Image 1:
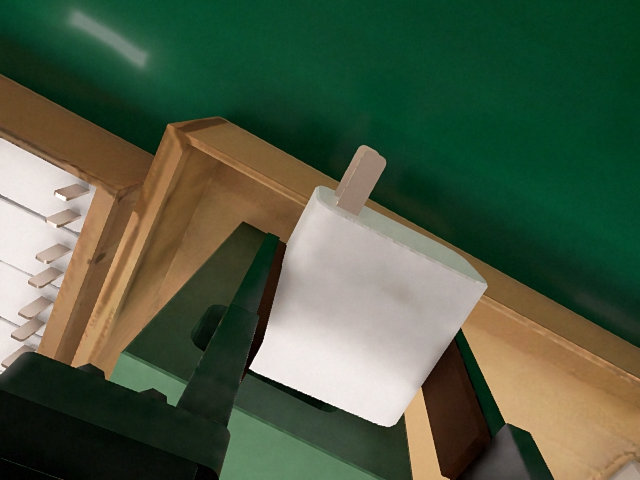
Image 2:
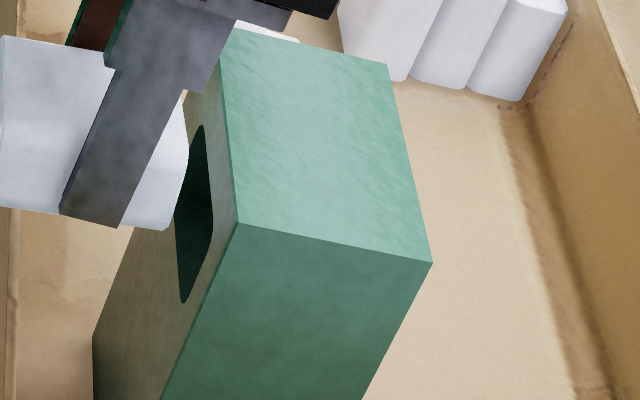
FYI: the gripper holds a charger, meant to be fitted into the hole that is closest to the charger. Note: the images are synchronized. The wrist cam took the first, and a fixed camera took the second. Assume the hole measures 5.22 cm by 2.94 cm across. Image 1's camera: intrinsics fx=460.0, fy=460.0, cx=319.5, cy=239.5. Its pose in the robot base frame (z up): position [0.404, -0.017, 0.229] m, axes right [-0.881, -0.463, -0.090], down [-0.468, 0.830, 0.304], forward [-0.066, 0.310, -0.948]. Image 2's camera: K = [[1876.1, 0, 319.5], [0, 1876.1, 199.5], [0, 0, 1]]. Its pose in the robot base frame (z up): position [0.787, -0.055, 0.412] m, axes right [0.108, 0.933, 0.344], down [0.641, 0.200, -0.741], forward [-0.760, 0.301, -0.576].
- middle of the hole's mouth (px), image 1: (271, 354)
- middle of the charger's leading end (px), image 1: (317, 371)
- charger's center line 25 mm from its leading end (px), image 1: (357, 304)
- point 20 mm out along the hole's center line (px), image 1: (299, 306)
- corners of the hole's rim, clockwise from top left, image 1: (214, 299), (343, 364), (339, 419), (183, 341)
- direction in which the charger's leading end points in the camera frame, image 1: [-0.46, 0.85, 0.26]
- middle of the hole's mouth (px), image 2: (192, 212)
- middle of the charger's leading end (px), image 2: (170, 146)
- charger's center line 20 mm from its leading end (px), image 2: (100, 134)
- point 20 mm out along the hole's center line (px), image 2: (122, 197)
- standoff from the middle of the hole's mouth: 9 mm
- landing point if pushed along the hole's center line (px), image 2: (200, 153)
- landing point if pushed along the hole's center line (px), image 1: (304, 392)
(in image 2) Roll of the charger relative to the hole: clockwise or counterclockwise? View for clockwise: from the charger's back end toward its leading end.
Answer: counterclockwise
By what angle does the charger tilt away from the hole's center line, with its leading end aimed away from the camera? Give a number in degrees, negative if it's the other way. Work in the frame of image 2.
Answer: -1.2
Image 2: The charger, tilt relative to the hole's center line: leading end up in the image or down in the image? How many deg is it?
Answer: 2.8° up
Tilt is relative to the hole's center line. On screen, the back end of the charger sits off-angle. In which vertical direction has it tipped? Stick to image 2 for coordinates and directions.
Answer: Down
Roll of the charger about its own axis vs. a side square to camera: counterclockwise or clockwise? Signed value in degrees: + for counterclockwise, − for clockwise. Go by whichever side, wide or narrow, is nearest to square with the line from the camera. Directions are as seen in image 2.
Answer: -31.9
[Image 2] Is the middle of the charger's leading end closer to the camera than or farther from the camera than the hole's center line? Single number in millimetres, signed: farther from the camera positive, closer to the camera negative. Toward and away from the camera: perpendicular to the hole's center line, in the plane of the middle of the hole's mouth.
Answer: 5
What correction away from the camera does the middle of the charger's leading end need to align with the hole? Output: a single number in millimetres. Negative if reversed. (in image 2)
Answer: -5
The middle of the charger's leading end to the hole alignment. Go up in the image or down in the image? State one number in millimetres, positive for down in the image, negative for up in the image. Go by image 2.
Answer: 17
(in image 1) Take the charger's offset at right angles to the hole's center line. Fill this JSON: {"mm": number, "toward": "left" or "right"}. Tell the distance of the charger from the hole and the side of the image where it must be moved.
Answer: {"mm": 15, "toward": "left"}
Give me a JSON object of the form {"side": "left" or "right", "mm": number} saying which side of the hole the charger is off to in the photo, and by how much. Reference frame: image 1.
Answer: {"side": "right", "mm": 15}
